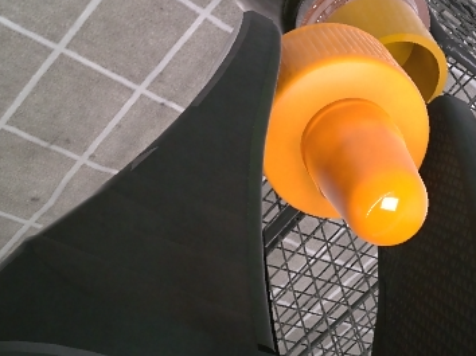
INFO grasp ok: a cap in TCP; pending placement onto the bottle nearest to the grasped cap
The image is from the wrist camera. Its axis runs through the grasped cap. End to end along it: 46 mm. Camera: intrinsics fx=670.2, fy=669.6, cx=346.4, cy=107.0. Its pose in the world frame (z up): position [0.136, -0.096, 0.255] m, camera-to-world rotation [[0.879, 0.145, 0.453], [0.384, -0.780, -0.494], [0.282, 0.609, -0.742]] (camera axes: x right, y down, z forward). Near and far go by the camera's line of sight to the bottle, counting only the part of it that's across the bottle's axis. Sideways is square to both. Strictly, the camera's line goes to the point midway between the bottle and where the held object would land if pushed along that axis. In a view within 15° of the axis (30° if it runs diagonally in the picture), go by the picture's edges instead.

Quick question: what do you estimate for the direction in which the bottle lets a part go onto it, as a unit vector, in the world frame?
[0.00, 0.00, -1.00]
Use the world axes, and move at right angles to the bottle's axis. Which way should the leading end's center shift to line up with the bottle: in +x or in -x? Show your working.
Move right ≈ 13.8 mm, along [0.71, 0.70, 0.00]
Move away from the camera ≈ 9.0 mm, along [0.70, -0.71, 0.00]
x: 13.8 × 0.71 + 9.0 × 0.7 = 16.1 mm
Final answer: +x
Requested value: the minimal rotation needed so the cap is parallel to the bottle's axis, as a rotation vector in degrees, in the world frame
[16, 8, 0]
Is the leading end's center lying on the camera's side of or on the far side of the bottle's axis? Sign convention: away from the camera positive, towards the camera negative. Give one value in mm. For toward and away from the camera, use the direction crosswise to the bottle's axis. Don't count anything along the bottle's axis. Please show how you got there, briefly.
Leading end at [323, 102], bottle at [391, 85]
Gap along the axis ≈ 5.8 mm
Pushed straight on, it lands at [315, 85]
Its miss has a component of 33.5 px towards the camera
Scale that way ≈ 3.73 px/mm
Offset = 33.5 / 3.73 = 9.0 mm
Final answer: -9.0
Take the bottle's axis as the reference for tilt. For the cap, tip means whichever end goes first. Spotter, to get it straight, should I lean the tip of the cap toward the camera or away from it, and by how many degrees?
Toward the camera, 18°
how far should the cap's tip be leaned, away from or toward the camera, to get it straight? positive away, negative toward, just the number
-18°
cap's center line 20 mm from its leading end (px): [349, 143]
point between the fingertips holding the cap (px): [335, 96]
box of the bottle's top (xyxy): [334, 34, 447, 131]
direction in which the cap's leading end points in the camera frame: [-0.25, -0.34, 0.91]
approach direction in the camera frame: [-0.28, -0.61, 0.74]
